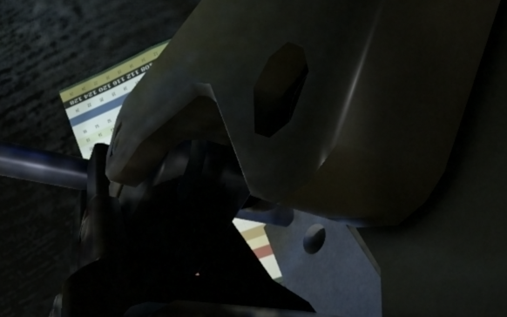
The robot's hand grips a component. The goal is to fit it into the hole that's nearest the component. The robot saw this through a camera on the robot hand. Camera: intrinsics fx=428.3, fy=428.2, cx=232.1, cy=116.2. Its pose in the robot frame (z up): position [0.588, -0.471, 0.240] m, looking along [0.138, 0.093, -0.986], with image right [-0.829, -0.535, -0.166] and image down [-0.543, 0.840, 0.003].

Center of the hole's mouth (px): [314, 238]
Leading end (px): [288, 214]
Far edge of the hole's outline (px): [305, 234]
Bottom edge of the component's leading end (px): [285, 227]
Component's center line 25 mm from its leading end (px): [222, 201]
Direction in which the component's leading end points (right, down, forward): [0.87, 0.26, 0.42]
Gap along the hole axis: 14.7 mm
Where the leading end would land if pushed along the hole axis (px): [320, 231]
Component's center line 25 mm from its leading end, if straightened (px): [227, 184]
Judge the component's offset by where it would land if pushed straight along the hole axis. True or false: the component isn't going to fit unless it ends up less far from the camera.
False
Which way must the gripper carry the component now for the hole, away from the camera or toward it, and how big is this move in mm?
Away from the camera, 1.3 mm.
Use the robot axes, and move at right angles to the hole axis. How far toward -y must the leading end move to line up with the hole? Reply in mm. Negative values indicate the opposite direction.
-3.5
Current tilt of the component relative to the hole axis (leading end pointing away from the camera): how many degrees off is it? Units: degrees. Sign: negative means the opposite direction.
+1
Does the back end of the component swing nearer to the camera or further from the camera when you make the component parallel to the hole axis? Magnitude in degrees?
1 degree further
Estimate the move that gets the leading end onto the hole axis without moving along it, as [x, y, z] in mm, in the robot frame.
[0.2, 3.5, -0.3]
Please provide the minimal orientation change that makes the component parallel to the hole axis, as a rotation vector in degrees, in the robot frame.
[6, 4, -10]
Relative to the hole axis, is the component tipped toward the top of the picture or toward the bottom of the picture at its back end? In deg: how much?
13 degrees down
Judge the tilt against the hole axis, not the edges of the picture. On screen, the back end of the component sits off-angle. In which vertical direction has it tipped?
Down
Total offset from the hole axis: 3.5 mm
